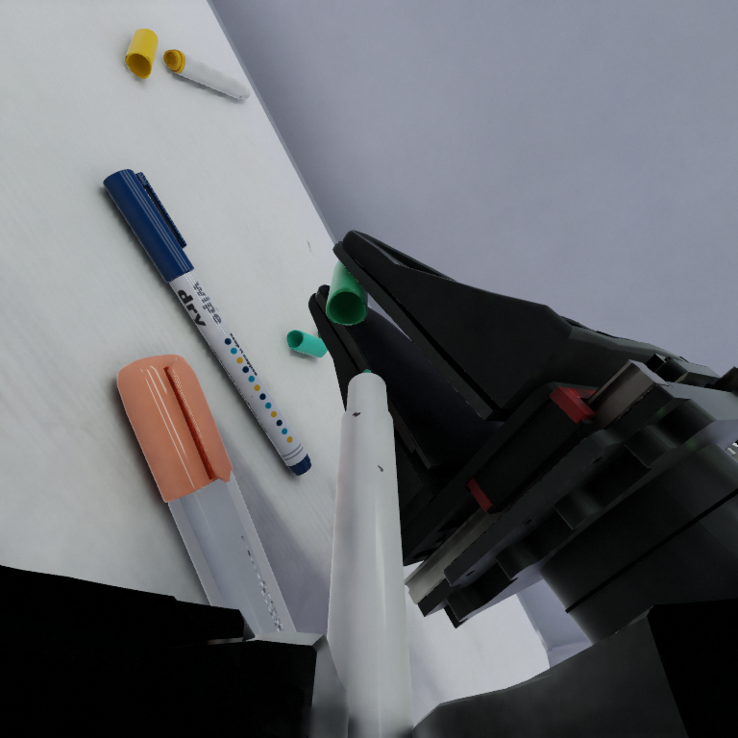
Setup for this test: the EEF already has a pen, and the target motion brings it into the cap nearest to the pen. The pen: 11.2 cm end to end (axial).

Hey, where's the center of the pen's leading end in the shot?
(367, 370)
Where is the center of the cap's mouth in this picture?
(346, 308)
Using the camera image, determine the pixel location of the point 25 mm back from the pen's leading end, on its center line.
(367, 440)
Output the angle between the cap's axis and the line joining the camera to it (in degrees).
25°
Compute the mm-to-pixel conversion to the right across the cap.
3.5
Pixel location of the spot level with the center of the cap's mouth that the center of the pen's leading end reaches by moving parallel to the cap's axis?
(367, 335)
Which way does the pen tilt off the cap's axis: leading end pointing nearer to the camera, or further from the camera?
nearer
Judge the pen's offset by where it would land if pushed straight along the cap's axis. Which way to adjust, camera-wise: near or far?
Near.
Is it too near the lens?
No
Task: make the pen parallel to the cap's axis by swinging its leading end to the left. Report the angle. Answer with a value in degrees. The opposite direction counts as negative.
-1
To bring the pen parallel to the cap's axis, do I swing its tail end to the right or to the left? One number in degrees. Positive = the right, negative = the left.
-1
